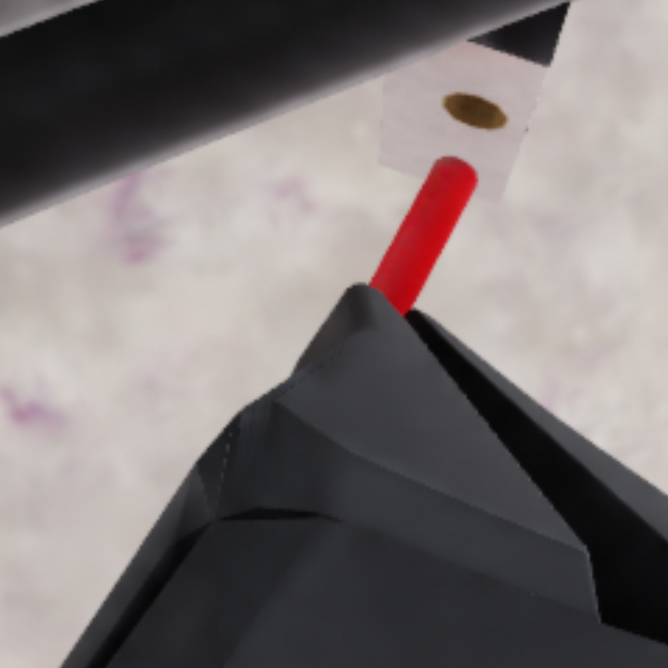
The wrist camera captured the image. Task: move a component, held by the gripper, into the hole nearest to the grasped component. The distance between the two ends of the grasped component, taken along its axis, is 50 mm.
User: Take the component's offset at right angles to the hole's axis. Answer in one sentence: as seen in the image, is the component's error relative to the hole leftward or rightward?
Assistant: Its error is rightward.
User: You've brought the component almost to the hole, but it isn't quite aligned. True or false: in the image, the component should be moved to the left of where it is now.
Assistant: True
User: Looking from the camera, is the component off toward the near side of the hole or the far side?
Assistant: Near side
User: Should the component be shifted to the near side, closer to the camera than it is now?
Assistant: No
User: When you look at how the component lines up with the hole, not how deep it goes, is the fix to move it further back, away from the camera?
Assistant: Yes
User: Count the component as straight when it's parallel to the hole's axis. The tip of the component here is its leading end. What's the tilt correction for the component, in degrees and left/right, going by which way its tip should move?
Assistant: 8° left
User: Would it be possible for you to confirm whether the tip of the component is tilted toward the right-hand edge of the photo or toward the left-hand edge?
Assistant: It is tilted toward the right-hand edge.
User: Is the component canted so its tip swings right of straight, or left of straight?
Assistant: Right
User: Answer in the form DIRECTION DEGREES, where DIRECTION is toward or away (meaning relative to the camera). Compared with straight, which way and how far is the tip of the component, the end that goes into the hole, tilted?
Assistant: toward 8
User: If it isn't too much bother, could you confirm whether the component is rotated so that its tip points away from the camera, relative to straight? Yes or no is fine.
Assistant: No
